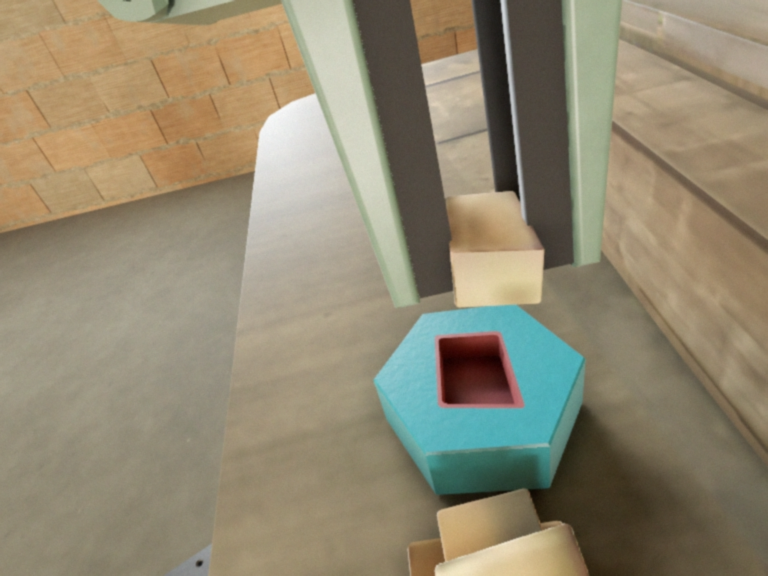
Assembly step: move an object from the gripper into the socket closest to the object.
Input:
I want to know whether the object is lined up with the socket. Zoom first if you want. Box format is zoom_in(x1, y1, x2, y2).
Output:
zoom_in(390, 190, 680, 480)
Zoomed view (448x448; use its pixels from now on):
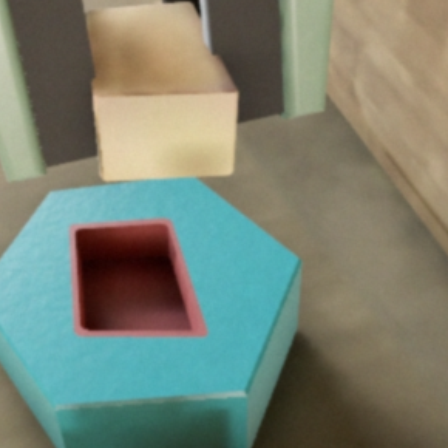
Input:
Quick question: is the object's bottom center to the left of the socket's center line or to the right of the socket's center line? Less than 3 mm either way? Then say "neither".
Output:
right
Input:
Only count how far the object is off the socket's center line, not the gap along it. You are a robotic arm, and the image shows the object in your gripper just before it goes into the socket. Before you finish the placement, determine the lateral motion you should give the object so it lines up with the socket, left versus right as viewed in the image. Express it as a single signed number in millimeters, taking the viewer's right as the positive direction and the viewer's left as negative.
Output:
-5.4 mm
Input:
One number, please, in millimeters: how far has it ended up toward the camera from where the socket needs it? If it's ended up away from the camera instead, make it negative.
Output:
+2.3 mm
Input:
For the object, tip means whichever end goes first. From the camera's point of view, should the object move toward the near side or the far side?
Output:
Toward the far side.
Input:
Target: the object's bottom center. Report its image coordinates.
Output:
(156, 130)
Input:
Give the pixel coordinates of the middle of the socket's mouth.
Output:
(132, 275)
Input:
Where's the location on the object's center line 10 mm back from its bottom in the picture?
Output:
(149, 62)
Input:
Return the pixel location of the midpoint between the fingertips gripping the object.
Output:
(140, 88)
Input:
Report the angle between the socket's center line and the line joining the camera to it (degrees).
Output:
41°
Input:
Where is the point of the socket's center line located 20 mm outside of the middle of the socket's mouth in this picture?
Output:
(119, 177)
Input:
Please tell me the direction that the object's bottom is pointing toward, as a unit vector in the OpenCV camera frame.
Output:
[0.21, 0.77, 0.61]
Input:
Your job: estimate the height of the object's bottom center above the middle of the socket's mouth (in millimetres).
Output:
29.3 mm
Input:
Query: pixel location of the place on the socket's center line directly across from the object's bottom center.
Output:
(111, 123)
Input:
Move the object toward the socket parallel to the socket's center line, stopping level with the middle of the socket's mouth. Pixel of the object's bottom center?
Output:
(170, 284)
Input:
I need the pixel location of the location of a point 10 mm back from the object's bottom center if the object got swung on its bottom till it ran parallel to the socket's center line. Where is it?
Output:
(150, 62)
